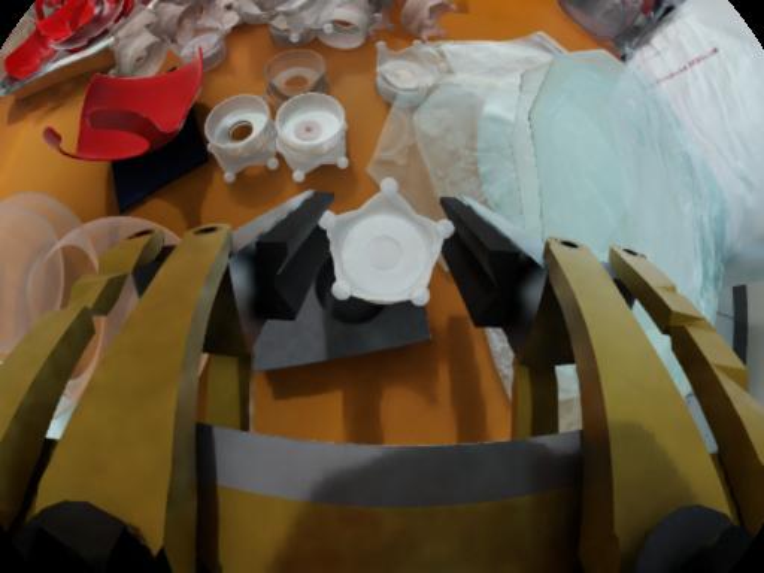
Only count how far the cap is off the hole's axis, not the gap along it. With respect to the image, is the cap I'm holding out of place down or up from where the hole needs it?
up
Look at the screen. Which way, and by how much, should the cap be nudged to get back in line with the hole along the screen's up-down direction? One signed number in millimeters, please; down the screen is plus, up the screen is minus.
+8 mm
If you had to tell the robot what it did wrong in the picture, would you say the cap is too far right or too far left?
I'd say it's too far right.
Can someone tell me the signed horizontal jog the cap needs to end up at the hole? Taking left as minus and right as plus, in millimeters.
-12 mm
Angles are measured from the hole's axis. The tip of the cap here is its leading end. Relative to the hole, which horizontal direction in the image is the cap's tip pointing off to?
Right
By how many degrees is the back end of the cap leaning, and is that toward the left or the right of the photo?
9°, toward the left.
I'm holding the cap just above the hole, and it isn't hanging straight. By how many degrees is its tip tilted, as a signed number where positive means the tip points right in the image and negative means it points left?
9°
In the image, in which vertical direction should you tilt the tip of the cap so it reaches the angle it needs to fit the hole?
Up
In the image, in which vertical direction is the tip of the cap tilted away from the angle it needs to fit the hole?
Down
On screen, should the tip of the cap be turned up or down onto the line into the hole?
up
